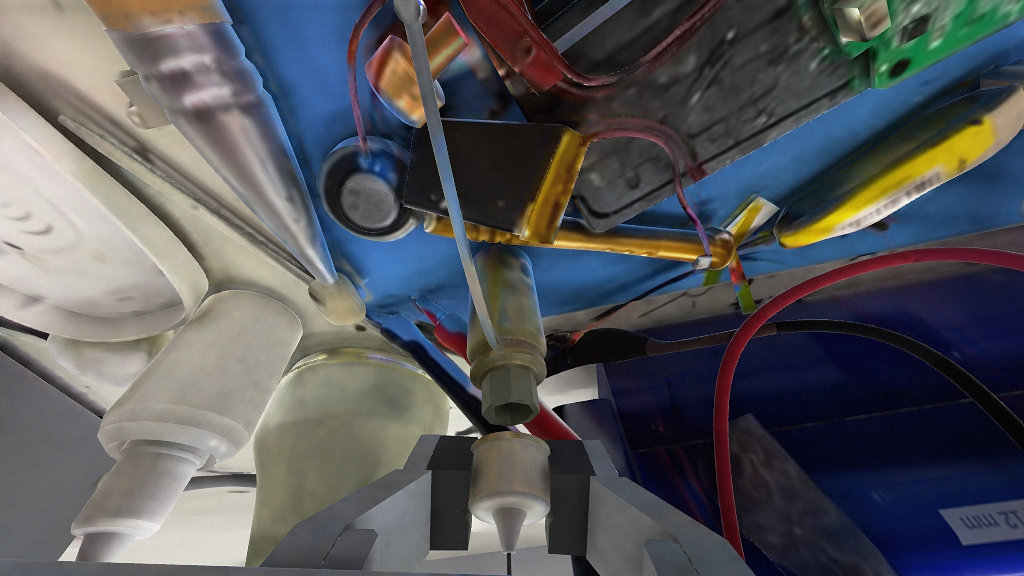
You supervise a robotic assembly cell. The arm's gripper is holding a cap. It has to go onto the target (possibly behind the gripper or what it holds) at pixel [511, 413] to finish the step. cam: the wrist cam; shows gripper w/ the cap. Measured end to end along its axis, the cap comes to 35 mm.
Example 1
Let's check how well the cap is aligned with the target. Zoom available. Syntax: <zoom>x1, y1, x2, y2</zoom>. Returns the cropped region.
<zoom>390, 336, 630, 576</zoom>
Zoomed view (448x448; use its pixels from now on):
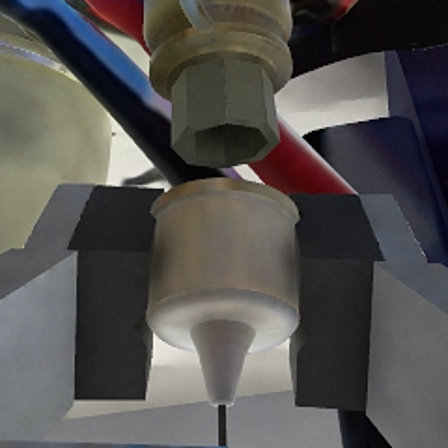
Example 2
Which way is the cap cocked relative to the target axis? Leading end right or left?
right
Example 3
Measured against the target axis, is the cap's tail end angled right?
no
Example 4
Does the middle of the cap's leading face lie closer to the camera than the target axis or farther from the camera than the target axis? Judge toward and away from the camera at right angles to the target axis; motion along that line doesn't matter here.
farther
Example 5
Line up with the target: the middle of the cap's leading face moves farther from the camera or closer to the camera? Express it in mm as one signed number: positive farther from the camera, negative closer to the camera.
-10
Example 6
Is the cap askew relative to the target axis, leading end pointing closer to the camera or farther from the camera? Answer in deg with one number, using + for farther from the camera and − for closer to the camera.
+7
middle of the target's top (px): (226, 144)
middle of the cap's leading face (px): (224, 218)
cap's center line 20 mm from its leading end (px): (221, 413)
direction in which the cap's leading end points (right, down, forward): [0.01, -0.58, 0.81]
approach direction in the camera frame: [-0.07, -0.68, 0.73]
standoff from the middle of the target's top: 5 mm
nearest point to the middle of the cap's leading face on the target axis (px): (229, 187)
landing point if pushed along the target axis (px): (221, 178)
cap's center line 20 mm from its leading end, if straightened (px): (236, 417)
